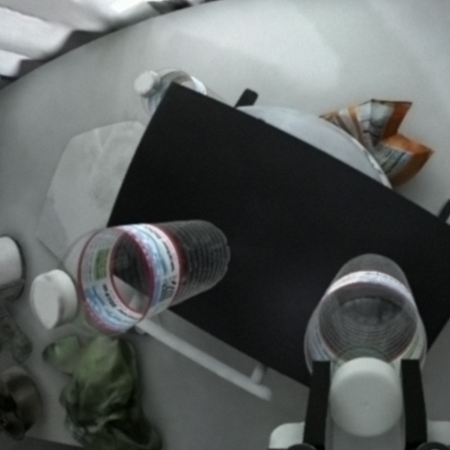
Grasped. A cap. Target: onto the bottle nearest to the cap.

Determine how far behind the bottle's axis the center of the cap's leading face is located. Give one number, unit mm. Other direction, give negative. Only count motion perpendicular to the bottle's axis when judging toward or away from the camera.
-2
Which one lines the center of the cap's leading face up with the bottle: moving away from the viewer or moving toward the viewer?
Away
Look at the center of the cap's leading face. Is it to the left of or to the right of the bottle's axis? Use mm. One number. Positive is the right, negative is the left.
2
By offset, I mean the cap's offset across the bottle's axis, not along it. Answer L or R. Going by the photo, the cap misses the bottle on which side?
R
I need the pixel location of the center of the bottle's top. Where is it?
[362, 376]
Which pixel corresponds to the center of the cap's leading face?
[366, 392]
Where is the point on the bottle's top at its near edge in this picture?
[364, 344]
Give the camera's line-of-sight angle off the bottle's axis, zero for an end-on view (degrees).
24.7
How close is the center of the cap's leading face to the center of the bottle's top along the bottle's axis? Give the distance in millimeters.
17 mm
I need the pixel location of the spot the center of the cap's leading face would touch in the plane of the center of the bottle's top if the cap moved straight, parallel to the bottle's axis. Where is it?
[367, 373]
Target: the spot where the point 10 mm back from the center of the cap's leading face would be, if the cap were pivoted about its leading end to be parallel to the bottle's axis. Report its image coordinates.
[365, 405]
